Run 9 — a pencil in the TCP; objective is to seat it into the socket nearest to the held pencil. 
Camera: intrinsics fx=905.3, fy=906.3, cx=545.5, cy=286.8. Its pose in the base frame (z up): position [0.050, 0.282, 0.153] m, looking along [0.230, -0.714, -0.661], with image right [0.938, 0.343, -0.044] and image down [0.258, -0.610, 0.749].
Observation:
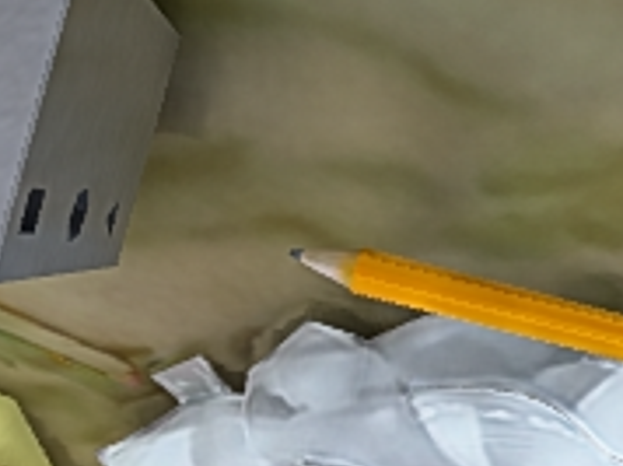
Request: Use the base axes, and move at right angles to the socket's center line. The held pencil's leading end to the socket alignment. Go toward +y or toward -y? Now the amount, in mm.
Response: 2.2 mm -y
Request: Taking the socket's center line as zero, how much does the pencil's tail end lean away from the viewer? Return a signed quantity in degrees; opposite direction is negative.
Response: -7
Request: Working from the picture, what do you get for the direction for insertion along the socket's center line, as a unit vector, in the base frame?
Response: [-1.00, 0.00, 0.00]
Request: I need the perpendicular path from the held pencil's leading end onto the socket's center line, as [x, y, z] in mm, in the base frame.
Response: [0.0, -2.2, 2.0]
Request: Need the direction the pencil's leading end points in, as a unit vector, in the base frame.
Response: [-0.99, -0.11, -0.08]
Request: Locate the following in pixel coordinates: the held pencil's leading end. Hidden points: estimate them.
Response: [290, 252]
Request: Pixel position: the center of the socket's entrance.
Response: [78, 215]
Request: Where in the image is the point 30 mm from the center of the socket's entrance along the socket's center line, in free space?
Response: [269, 264]
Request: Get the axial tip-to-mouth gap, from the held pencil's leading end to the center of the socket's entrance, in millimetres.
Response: 32.8
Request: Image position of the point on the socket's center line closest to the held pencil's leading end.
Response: [285, 269]
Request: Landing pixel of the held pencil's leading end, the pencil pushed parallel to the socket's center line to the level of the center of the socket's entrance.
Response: [82, 197]
